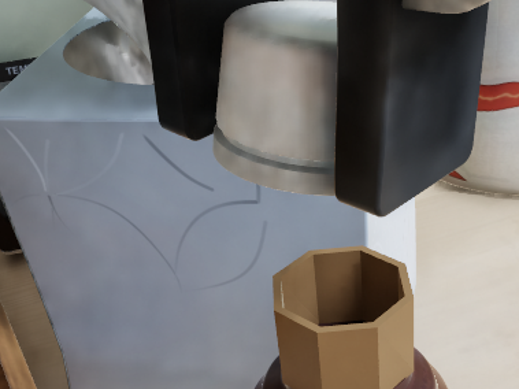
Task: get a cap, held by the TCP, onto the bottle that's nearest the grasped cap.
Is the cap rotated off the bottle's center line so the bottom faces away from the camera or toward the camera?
toward
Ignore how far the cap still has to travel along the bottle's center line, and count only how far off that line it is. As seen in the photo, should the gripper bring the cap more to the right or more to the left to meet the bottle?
It should bring it more to the right.
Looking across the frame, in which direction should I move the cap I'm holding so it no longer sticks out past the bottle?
To the right.
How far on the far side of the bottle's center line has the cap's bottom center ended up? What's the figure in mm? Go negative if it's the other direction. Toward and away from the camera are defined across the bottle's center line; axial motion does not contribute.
-3.2
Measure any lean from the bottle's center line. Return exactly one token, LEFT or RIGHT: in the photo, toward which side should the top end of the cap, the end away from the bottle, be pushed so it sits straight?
LEFT
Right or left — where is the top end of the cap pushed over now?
It is pushed over to the right.
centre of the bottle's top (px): (341, 286)
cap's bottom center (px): (316, 155)
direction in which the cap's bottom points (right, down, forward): [-0.07, 0.87, 0.50]
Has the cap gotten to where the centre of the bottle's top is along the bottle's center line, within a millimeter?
no
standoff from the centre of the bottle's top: 26.6 mm
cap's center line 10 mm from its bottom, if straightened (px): (311, 92)
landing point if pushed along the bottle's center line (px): (327, 299)
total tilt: 12 deg
